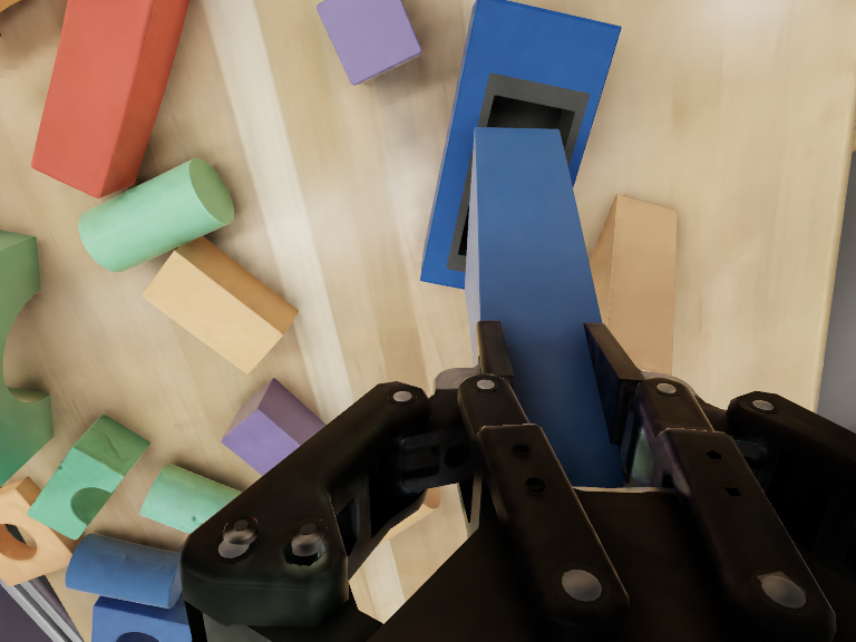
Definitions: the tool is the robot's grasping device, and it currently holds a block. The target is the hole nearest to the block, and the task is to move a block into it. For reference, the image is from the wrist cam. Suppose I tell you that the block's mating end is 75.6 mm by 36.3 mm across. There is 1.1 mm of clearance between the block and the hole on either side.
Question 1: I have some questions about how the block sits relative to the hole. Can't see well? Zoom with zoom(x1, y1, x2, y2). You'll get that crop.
zoom(310, 20, 800, 510)
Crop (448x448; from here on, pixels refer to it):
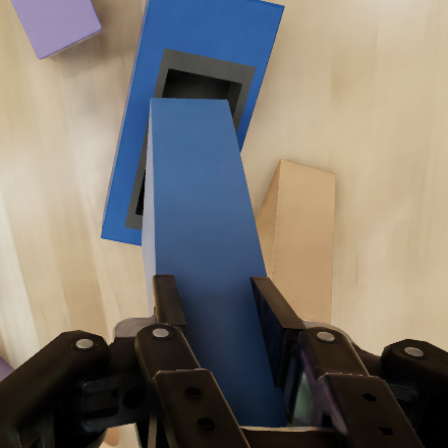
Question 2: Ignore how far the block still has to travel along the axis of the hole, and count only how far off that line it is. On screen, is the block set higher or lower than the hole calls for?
lower
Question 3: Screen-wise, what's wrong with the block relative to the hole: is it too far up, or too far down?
It's too far down on the screen.
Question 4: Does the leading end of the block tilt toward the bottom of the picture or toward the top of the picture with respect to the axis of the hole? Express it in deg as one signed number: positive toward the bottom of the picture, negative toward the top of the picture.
+1
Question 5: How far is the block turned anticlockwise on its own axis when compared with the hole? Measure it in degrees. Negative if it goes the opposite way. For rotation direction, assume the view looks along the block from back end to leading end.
+9
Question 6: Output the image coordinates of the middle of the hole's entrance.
(186, 152)
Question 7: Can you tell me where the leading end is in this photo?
(181, 178)
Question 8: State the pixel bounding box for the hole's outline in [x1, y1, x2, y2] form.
[134, 67, 242, 227]
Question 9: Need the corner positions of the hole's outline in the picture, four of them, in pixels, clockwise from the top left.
(168, 67), (242, 83), (201, 227), (134, 213)
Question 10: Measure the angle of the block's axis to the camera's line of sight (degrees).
14°
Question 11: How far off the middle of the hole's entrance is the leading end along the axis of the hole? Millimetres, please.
Hard to tell from nearly end-on: probably 16 to 45 mm. A side view would help.
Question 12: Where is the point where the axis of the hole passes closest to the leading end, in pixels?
(191, 161)
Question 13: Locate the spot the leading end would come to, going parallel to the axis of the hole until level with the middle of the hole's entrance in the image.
(176, 167)
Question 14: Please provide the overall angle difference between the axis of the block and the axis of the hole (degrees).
1°
